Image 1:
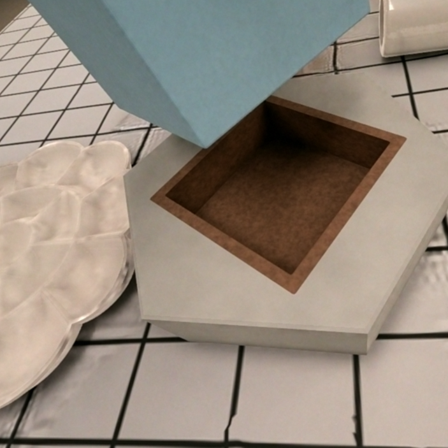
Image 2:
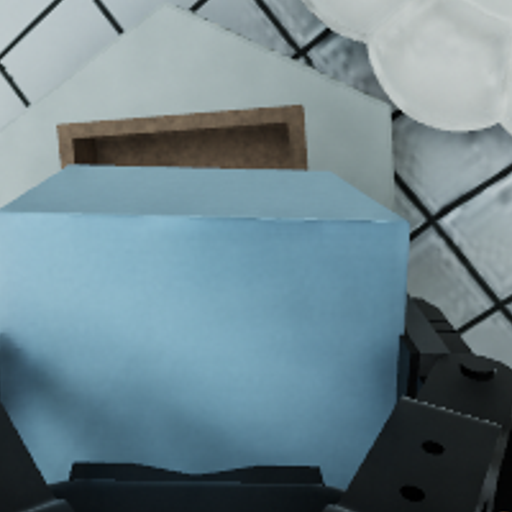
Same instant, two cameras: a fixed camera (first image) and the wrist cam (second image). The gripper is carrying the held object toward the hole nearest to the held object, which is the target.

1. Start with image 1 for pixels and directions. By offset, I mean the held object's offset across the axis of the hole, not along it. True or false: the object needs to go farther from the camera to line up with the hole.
False

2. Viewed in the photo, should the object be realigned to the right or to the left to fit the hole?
Right

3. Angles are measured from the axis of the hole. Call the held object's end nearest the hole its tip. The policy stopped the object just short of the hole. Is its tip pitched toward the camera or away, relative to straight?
Its tip is pitched toward the camera.

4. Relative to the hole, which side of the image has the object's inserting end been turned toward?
Right
